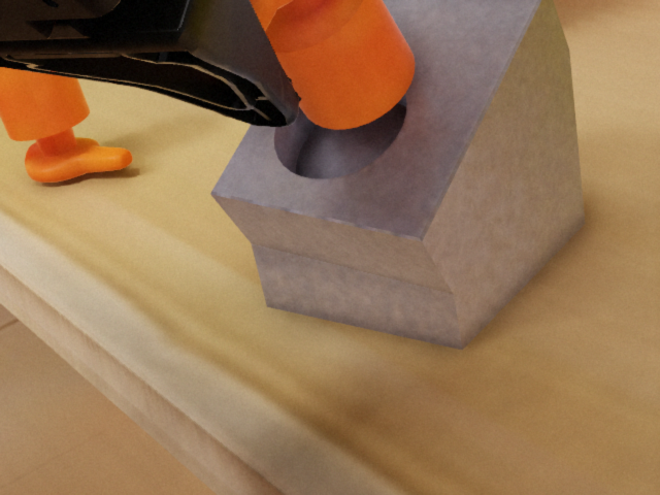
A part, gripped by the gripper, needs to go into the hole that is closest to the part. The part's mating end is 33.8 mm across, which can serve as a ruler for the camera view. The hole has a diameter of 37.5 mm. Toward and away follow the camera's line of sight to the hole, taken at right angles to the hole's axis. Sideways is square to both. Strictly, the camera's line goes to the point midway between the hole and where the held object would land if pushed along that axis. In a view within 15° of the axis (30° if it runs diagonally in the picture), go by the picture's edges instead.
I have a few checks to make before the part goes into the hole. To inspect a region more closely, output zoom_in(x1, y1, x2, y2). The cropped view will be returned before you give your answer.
zoom_in(130, 0, 450, 320)
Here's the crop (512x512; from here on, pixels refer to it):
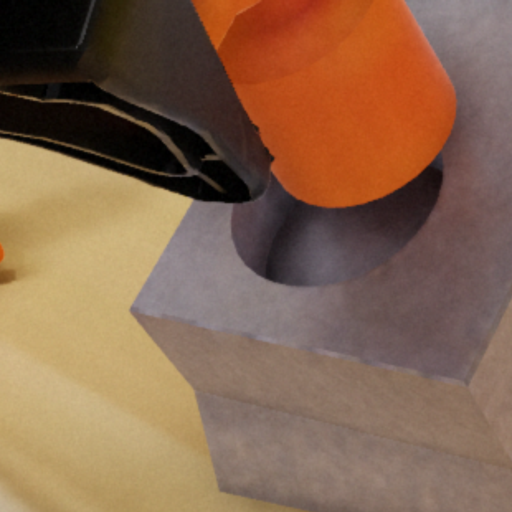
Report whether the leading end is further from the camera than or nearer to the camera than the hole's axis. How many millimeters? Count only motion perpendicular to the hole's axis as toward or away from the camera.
10 mm further
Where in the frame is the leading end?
x=362, y=127
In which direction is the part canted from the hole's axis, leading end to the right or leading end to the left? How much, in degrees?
0 degrees
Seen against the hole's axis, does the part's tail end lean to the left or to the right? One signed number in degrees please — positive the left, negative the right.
0
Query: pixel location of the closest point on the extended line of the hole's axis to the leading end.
x=334, y=193
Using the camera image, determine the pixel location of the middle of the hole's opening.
x=334, y=194
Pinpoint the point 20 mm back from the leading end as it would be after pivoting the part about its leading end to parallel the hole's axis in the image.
x=316, y=46
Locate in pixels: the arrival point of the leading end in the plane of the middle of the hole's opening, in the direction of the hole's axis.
x=363, y=129
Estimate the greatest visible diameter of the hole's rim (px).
229
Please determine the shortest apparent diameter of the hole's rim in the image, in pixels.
160
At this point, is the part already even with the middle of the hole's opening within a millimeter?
Yes
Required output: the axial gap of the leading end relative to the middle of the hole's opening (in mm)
0
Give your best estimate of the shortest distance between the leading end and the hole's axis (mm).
14
